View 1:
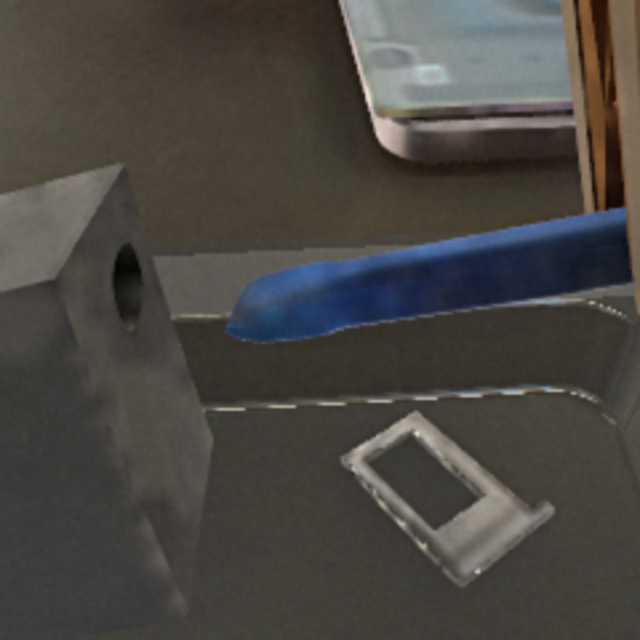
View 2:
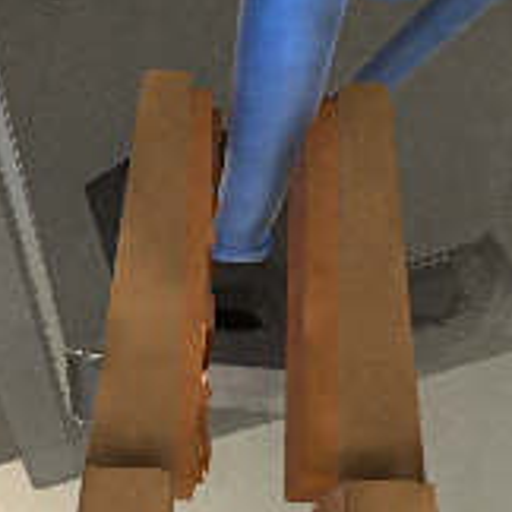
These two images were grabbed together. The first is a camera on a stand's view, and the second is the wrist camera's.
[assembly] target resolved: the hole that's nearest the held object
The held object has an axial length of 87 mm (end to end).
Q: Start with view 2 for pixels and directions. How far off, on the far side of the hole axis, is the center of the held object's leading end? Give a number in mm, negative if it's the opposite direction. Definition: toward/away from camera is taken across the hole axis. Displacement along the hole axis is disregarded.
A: 4.6

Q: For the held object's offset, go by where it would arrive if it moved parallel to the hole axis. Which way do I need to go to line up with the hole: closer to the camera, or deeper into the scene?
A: Closer to the camera.

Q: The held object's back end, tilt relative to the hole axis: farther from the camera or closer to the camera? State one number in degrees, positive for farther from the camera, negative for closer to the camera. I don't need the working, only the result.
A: 1

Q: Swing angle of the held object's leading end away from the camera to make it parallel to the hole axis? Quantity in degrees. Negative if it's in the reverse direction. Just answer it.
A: 1

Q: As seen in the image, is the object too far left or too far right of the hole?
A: Too far left

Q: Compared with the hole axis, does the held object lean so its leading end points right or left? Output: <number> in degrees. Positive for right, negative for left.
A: -1

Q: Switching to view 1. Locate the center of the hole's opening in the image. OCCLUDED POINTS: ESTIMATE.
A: (128, 284)

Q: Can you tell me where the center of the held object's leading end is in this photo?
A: (230, 313)

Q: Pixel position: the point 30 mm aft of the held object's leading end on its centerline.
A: (597, 244)

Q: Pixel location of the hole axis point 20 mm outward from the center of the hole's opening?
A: (375, 228)

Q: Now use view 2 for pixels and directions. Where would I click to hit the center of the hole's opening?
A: (231, 308)

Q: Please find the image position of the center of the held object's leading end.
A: (230, 254)

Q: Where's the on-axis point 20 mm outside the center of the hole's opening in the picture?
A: (241, 263)

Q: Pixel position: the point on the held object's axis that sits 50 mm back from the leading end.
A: (272, 78)

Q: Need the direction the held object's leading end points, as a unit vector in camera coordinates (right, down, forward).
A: [-0.04, 0.30, 0.95]

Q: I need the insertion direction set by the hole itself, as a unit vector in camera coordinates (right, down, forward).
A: [-0.02, 0.29, 0.96]

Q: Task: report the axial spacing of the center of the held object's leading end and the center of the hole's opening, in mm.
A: 7.0 mm

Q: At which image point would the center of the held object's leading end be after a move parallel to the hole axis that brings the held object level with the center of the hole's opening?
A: (227, 270)

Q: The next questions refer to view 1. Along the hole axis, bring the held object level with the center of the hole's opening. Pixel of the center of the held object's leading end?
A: (148, 332)
